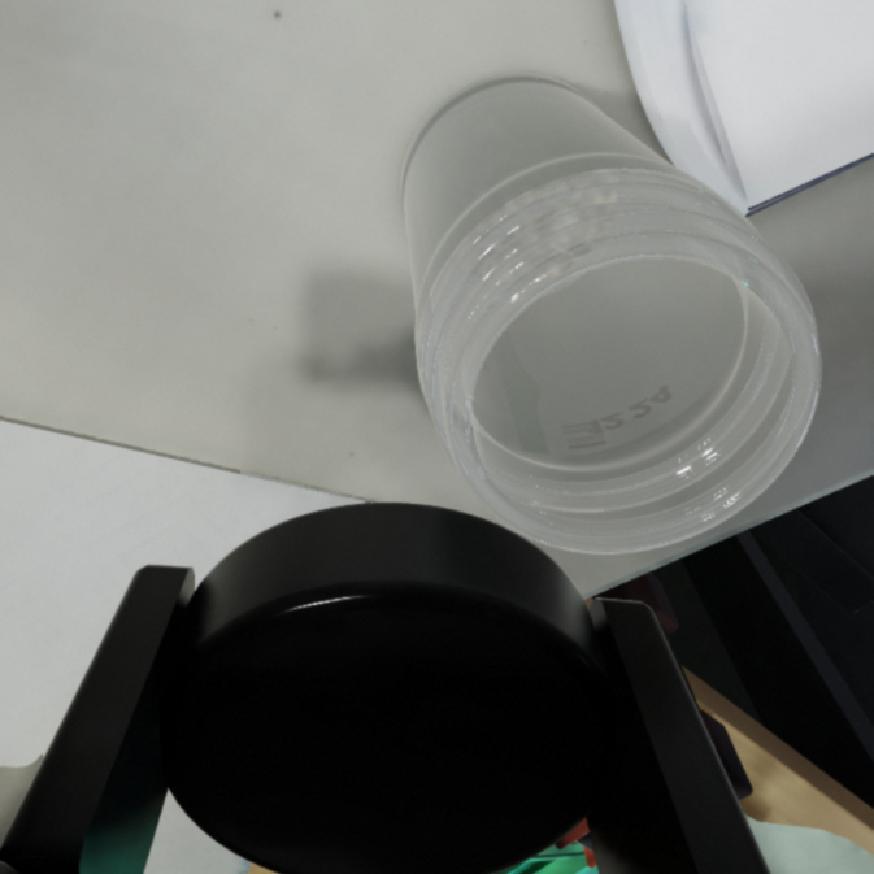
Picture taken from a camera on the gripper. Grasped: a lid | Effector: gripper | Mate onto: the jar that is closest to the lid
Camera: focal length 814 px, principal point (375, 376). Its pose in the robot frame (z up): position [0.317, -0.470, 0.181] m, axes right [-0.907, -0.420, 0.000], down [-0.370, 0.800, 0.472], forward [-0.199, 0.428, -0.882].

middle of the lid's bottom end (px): (386, 666)
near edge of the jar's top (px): (612, 238)
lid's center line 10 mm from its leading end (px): (387, 739)
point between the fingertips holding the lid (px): (389, 632)
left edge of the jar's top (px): (448, 451)
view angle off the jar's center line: 35.0°
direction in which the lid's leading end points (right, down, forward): [0.00, -0.49, 0.87]
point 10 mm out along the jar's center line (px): (659, 462)
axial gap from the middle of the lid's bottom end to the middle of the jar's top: 11 mm
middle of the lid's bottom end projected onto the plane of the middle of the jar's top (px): (385, 603)
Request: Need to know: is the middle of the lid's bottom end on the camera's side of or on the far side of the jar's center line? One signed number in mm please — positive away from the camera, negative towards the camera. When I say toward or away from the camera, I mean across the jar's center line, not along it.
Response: 21
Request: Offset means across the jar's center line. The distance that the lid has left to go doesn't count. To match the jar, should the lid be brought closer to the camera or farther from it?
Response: Closer
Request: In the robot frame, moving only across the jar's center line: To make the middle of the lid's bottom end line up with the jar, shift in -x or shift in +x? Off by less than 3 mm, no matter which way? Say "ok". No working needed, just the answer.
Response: -x
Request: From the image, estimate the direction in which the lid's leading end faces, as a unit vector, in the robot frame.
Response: [0.01, -0.02, -1.00]
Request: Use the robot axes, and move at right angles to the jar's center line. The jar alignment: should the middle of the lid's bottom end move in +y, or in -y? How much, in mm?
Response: -y, 38 mm
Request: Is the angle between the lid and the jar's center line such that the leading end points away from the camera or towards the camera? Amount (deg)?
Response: towards, 0.9°
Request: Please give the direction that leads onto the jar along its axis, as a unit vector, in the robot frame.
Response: [0.00, 0.00, -1.00]
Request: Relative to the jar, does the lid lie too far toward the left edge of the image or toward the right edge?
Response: It lies too far toward the left edge.
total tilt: 1.0°
